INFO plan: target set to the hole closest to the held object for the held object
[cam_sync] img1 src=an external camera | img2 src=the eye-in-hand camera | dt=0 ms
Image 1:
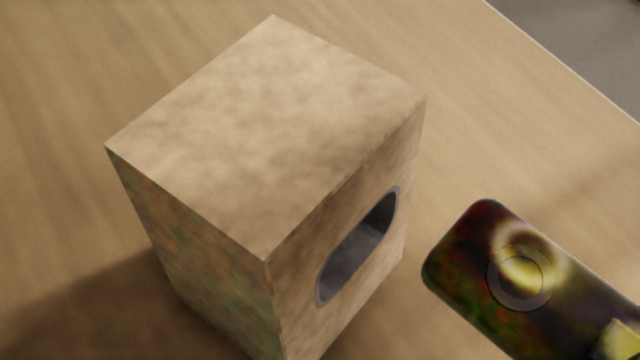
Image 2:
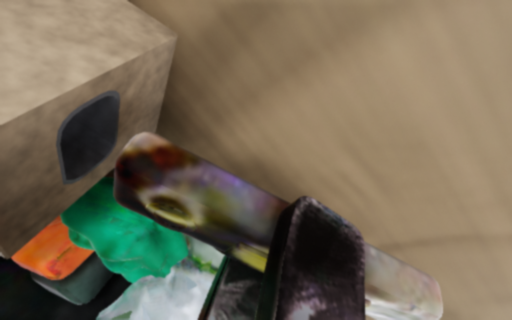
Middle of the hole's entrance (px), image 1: [359, 246]
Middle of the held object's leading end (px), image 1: [447, 232]
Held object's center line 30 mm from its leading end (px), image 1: [559, 320]
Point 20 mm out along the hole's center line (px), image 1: [429, 292]
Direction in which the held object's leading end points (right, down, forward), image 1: [-0.74, -0.61, 0.28]
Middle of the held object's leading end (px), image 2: [122, 163]
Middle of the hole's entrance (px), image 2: [91, 140]
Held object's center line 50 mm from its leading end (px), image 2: [281, 240]
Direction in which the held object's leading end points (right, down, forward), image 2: [-0.86, -0.46, -0.20]
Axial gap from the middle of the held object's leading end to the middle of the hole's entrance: 17 mm
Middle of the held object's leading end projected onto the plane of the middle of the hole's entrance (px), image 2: [67, 129]
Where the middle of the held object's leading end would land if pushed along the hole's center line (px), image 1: [388, 196]
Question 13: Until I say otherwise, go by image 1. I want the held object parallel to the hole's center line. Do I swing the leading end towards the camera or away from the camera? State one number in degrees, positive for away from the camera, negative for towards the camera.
7
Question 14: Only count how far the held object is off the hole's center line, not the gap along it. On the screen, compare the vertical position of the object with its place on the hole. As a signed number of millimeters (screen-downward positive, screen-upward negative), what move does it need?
+14 mm
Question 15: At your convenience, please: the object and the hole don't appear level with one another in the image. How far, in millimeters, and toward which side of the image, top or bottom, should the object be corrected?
Toward the bottom, 14 mm
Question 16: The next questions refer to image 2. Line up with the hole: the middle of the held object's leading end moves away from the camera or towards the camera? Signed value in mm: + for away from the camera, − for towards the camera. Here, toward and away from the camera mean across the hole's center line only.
14
